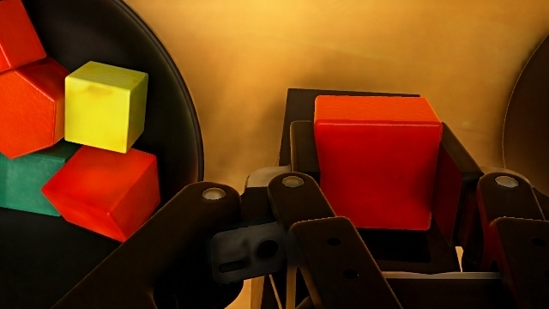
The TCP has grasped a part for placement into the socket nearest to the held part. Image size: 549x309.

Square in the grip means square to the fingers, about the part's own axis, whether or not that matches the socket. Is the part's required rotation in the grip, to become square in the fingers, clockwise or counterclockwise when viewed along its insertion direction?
Counterclockwise

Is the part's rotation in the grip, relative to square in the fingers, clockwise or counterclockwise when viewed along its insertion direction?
Clockwise

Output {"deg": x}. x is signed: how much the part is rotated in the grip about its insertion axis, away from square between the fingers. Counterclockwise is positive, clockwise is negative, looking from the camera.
{"deg": -4}

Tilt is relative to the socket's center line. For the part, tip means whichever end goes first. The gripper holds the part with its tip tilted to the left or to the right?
The tip is tilted to the right.

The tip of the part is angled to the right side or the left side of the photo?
It is angled to the right side.

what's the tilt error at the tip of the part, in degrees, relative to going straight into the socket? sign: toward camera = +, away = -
+16°

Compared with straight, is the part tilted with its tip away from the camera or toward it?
It's tilted with its tip toward the camera.

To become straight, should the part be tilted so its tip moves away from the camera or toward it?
It should be tilted so its tip moves away from the camera.
